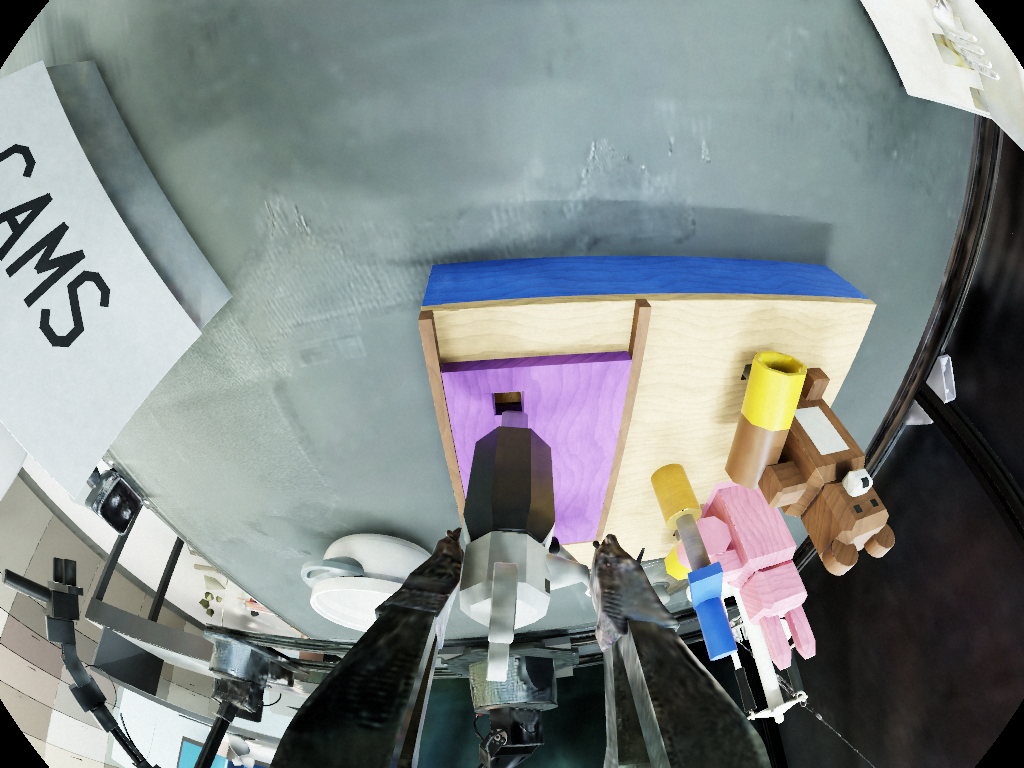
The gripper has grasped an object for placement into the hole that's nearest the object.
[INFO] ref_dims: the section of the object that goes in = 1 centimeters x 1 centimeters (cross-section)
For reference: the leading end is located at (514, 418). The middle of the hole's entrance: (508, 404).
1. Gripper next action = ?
Swing the object's tail end 5 degrees right and 9 degrees away from the camera, pivoting on its leading end. Twist it 6 degrees counterclockwise, as seen from its tail end. Move the object 0.2 cm left and 0.4 cm towards the camera. Then slide it straight in.
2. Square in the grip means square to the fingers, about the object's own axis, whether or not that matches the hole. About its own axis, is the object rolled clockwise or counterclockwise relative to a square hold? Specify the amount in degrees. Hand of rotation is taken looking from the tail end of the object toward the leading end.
Counterclockwise, 1 degree
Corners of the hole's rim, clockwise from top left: (492, 394), (522, 392), (523, 414), (494, 415)
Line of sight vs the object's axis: 34 degrees
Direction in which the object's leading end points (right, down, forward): [0.04, -0.50, 0.87]
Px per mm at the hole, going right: 2.5
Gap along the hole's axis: 0.4 cm
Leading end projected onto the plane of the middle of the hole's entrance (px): (513, 411)
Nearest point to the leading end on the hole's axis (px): (509, 410)
